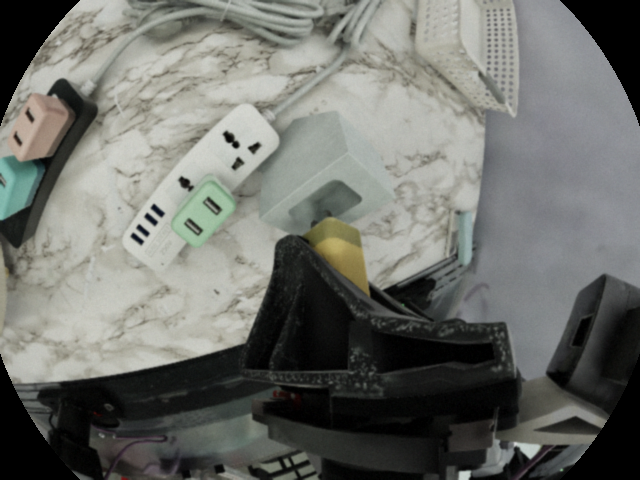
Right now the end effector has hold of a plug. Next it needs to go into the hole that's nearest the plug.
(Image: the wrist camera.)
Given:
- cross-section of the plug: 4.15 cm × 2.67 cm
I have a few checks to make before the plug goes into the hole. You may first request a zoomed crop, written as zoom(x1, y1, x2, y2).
zoom(230, 100, 400, 270)
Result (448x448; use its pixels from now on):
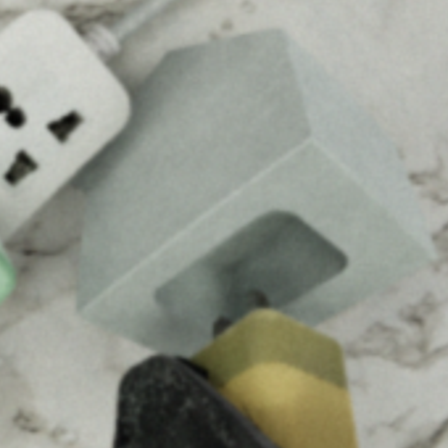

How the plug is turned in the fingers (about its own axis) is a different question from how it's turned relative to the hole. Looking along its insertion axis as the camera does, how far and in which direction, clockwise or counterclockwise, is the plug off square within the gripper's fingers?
It's 8° counterclockwise off square in the fingers.

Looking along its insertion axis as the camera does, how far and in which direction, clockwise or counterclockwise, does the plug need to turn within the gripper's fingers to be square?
It needs to turn 8° clockwise in the fingers.

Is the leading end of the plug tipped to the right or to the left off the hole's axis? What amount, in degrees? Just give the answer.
right, 2 deg

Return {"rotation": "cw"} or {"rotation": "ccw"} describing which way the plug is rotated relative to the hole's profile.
{"rotation": "ccw"}

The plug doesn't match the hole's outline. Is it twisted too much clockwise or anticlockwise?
anticlockwise

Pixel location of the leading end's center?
[240, 306]

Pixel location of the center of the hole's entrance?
[249, 280]

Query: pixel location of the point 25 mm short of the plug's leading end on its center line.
[246, 397]

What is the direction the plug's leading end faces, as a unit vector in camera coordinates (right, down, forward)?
[-0.05, -0.85, 0.52]

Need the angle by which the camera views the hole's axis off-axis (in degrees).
51 deg

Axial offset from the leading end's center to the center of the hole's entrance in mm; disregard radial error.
8 mm

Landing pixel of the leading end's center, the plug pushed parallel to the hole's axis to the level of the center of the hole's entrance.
[237, 279]
